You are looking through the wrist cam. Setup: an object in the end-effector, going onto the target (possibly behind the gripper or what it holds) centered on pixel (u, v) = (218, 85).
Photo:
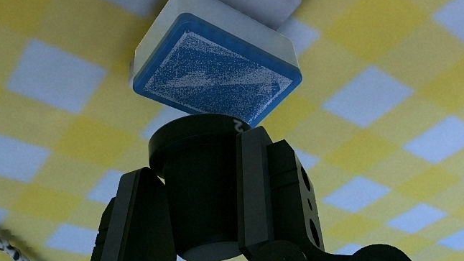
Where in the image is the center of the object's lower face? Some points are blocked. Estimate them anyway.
[202, 140]

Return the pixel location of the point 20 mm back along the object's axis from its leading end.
[210, 204]

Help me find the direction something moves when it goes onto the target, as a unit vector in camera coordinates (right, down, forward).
[-0.11, -0.76, 0.64]

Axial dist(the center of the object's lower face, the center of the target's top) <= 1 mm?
no

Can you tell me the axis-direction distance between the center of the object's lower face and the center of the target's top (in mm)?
13.6

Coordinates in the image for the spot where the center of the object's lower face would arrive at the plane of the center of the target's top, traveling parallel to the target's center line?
[200, 106]

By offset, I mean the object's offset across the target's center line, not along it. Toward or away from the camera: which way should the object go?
Toward the camera

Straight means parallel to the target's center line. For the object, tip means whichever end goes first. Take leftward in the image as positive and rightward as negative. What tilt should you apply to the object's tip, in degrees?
-3°

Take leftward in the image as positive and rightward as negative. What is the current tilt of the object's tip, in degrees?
3°

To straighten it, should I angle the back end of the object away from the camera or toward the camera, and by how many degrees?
Toward the camera, 10 degrees
